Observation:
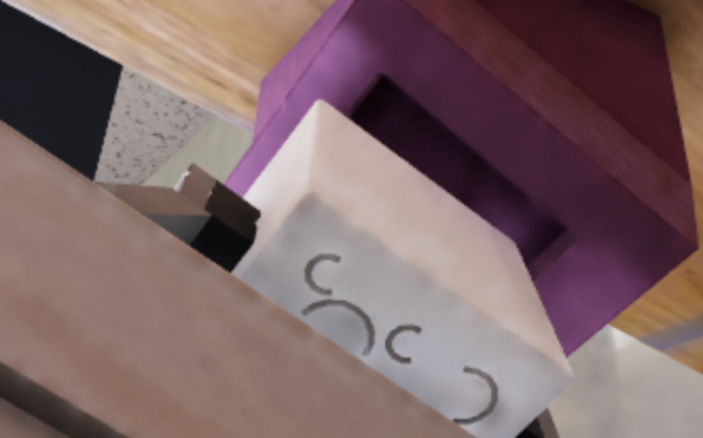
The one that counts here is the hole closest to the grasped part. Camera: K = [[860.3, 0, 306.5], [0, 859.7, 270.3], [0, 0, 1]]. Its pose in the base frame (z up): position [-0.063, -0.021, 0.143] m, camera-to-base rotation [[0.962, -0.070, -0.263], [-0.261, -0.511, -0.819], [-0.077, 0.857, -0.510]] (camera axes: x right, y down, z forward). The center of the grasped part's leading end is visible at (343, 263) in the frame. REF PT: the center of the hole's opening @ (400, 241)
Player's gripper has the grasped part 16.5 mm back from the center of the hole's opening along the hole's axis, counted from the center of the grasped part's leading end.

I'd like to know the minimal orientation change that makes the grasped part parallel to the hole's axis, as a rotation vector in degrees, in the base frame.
[-2, -15, 10]
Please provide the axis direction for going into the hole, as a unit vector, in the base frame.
[0.14, -0.57, -0.81]
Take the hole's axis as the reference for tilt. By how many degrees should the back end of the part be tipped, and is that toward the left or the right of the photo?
18°, toward the left.
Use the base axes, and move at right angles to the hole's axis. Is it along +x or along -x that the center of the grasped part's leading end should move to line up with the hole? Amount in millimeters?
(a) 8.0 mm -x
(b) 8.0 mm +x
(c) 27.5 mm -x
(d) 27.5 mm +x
b
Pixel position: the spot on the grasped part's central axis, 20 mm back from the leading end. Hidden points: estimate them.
(343, 306)
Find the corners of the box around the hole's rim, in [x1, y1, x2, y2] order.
[246, 70, 579, 387]
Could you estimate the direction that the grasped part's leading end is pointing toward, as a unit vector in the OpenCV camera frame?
[0.04, -0.43, 0.90]
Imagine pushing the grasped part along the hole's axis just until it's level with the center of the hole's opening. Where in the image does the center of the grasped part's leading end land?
(365, 234)
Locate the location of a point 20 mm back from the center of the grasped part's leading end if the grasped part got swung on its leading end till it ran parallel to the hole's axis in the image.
(313, 304)
